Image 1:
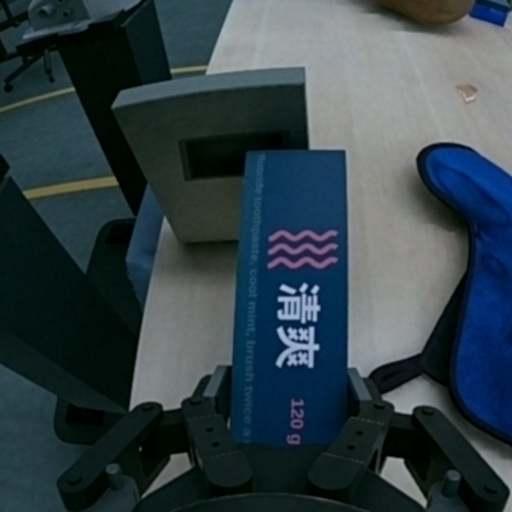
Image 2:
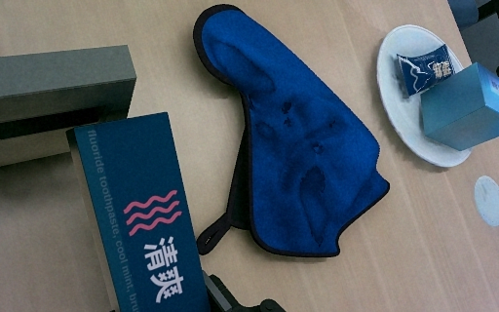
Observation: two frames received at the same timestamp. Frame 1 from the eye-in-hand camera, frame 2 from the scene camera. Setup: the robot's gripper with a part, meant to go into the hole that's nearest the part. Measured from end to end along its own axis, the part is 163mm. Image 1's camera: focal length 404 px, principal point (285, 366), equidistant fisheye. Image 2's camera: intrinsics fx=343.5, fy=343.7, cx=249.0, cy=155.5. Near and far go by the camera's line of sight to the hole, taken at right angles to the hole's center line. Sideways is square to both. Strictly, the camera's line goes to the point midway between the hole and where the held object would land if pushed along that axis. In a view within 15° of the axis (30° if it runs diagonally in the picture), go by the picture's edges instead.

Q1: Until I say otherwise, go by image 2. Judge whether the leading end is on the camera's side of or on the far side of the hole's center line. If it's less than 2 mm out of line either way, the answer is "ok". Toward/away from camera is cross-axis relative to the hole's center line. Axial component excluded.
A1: far side
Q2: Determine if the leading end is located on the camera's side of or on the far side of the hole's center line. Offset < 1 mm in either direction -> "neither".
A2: far side
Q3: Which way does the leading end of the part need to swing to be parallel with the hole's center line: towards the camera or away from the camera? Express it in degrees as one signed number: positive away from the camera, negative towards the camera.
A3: +13.7
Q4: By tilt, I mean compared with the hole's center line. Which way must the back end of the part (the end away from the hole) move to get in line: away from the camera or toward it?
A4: Toward it
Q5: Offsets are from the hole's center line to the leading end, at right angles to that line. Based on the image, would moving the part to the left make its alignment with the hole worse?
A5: No
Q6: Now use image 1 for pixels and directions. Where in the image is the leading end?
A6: (293, 163)
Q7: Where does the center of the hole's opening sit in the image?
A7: (233, 156)
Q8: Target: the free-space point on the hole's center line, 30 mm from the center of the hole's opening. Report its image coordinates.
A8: (226, 193)
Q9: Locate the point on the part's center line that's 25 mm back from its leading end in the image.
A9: (291, 201)
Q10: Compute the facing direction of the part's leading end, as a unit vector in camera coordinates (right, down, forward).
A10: [0.04, -0.99, 0.10]
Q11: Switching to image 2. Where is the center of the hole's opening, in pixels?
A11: (51, 123)
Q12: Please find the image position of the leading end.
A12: (116, 120)
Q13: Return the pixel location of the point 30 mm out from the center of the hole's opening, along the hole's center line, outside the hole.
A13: (65, 175)
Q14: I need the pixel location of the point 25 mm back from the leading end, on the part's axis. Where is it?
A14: (126, 161)
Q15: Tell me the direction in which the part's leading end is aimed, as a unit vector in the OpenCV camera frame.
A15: [-0.19, -0.97, -0.13]
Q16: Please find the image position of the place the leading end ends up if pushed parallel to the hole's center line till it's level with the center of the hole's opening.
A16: (114, 113)
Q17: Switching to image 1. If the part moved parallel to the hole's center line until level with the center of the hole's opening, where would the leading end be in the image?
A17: (293, 158)
